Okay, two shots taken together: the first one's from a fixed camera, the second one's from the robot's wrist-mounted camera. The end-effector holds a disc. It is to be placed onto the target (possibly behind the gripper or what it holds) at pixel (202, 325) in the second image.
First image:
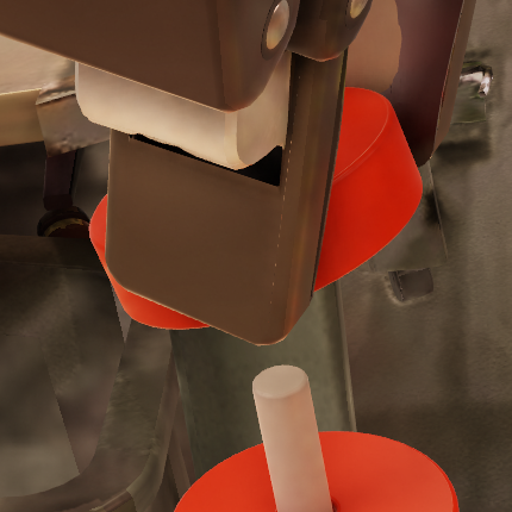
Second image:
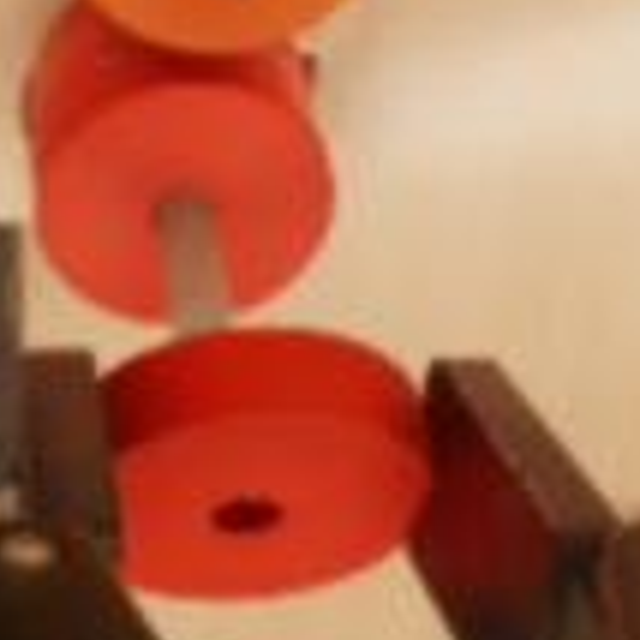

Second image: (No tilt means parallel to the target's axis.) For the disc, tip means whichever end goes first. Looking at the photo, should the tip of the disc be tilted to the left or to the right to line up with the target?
To the left.
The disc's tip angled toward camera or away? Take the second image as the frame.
toward
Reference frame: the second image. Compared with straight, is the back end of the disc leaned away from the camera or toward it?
Away from the camera
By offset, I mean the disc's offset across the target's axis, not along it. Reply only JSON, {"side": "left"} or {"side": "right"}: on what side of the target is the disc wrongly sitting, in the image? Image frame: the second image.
{"side": "right"}
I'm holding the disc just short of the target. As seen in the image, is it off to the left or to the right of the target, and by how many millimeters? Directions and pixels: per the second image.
To the right, 2.3 mm
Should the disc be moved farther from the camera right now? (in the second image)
Yes
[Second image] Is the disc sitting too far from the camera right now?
No
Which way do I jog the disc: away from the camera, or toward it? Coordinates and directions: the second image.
away
